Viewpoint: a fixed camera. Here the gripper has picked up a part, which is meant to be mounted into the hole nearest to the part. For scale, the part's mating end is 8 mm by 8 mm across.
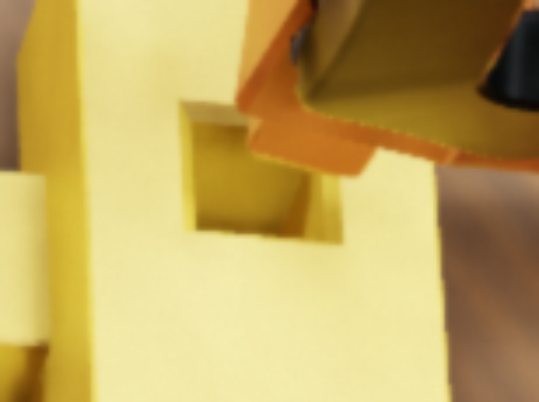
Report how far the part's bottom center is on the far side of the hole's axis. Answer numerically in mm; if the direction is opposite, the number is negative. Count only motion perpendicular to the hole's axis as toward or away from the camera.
1

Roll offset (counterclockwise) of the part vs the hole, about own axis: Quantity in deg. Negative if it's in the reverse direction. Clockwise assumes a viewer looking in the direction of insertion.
-8

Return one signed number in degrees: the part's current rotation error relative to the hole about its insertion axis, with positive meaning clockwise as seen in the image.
8

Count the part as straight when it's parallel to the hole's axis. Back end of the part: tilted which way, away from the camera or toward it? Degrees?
Toward the camera, 7°

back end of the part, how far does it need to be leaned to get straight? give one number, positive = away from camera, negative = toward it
+7°

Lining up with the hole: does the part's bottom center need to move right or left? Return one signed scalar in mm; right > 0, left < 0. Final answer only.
-1

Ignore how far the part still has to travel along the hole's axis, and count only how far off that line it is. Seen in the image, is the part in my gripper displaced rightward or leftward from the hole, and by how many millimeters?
Rightward, 1 mm

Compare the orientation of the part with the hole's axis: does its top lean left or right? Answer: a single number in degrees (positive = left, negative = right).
-6

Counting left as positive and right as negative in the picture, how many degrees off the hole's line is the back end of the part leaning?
-6°

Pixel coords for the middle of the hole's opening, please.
(260, 172)

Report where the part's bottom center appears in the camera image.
(298, 130)

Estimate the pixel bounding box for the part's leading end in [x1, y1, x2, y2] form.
[243, 73, 353, 187]

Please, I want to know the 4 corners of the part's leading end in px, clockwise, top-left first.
(255, 73), (353, 98), (341, 187), (243, 163)

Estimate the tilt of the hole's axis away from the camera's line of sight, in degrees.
37

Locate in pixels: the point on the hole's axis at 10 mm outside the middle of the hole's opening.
(293, 87)

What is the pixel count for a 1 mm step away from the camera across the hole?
12.0

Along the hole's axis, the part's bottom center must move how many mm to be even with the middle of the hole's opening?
4 mm

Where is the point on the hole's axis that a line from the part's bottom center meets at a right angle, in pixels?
(274, 137)

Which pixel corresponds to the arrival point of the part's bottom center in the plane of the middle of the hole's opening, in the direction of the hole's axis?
(285, 165)

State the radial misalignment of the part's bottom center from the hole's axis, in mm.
2
